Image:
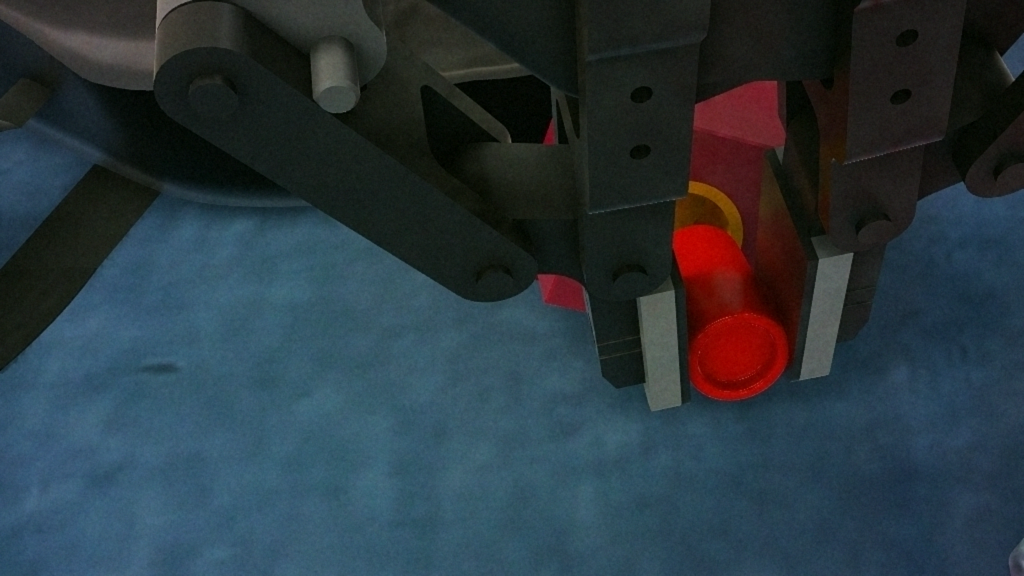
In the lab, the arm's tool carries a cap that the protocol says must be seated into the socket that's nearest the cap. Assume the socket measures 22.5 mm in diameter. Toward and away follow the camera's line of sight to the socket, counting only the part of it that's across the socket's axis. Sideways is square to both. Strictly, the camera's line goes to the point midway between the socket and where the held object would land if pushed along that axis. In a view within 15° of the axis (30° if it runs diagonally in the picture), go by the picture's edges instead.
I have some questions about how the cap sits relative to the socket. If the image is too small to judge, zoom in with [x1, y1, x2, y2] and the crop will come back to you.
[580, 130, 890, 440]
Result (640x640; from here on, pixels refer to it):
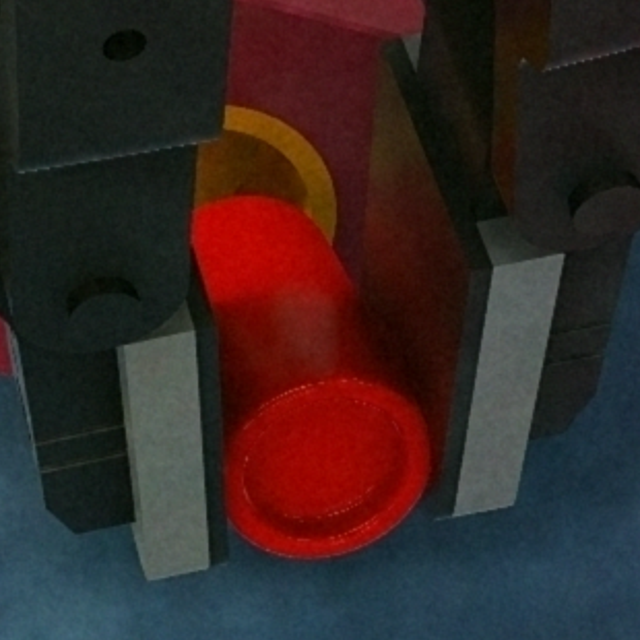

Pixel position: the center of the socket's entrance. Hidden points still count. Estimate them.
[193, 234]

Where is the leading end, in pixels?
[236, 278]

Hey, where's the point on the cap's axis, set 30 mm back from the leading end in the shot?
[323, 466]

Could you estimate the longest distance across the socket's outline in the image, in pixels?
244 px

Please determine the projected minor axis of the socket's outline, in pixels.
199 px

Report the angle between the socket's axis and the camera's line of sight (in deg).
34°

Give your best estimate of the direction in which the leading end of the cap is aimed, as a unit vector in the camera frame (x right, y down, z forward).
[-0.09, -0.51, 0.85]

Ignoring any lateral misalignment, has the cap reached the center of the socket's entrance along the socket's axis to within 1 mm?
No

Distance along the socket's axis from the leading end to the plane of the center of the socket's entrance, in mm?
9.0 mm

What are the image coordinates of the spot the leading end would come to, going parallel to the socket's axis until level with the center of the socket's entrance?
[213, 227]

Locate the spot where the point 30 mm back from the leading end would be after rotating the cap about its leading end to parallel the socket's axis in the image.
[329, 476]

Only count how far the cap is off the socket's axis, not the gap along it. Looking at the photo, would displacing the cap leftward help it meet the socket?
Yes

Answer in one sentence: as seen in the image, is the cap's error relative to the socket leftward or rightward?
Its error is rightward.
